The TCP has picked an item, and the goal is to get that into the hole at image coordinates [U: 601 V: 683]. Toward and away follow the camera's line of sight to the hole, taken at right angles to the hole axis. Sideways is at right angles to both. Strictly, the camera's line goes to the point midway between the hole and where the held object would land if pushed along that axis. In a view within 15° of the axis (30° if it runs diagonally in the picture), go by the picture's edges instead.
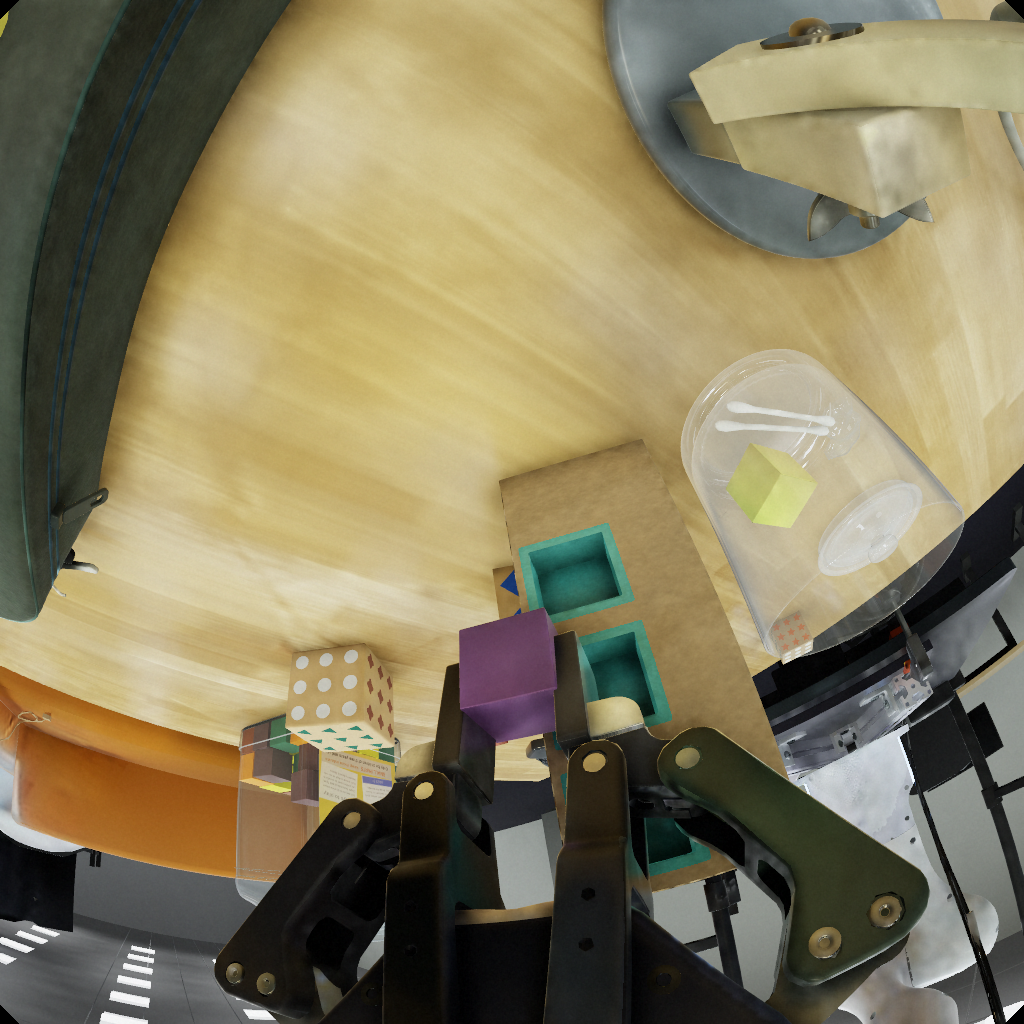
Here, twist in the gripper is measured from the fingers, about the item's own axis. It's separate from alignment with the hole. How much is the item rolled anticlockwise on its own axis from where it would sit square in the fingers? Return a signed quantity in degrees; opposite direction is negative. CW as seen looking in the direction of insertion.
-1

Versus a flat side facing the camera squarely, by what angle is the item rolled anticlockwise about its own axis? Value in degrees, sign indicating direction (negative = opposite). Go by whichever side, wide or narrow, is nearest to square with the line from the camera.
-26

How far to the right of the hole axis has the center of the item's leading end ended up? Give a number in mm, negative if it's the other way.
-20.0

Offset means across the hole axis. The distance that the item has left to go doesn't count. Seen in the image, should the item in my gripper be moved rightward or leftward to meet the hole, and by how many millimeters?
Rightward, 20.0 mm

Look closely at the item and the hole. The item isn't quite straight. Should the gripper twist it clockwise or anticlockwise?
anticlockwise

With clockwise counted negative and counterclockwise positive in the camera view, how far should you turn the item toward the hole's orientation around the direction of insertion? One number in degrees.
+2°

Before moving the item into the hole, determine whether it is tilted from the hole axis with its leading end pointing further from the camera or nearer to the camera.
nearer

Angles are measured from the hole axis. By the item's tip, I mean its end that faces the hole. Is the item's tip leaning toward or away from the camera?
It's leaning toward the camera.

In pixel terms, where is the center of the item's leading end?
(533, 697)

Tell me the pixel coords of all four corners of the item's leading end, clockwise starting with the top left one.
(491, 671), (568, 652), (580, 725), (496, 743)

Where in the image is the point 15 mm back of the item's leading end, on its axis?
(516, 675)

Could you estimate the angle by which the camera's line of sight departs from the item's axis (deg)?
31

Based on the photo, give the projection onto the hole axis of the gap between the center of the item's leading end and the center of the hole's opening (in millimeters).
3.4

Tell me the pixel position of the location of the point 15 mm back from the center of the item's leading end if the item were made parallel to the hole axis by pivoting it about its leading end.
(520, 679)

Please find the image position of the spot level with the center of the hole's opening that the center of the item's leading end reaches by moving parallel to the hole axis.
(535, 701)
